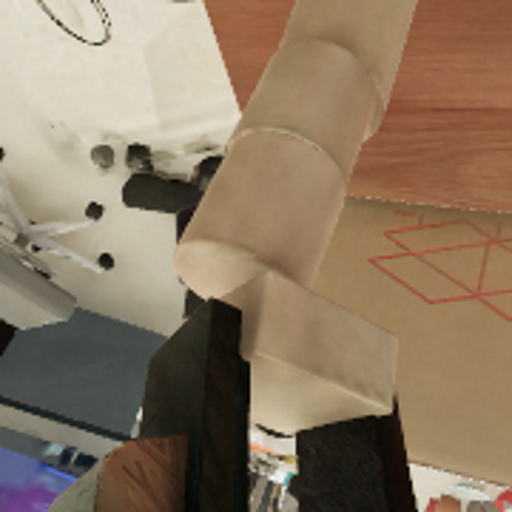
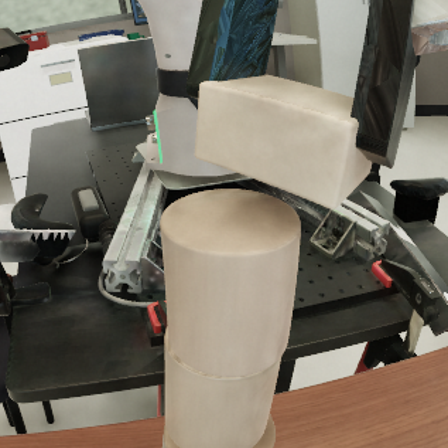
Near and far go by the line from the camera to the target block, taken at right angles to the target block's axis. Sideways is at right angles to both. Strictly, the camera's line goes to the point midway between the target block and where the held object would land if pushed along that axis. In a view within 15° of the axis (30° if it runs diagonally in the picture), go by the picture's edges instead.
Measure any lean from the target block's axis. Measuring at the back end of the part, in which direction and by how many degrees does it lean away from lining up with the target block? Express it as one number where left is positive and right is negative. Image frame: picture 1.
-9.5°

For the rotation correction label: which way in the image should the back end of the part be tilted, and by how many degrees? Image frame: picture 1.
Left, 9.5°

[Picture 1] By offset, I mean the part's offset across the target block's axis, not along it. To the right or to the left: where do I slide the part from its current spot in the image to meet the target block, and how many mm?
To the left, 12.0 mm

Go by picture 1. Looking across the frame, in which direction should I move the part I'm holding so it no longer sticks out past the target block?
To the left.

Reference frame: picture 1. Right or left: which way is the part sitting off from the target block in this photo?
right

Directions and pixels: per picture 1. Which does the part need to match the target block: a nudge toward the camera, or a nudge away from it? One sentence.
It needs a nudge away from the camera.

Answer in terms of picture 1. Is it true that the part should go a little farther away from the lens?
Yes
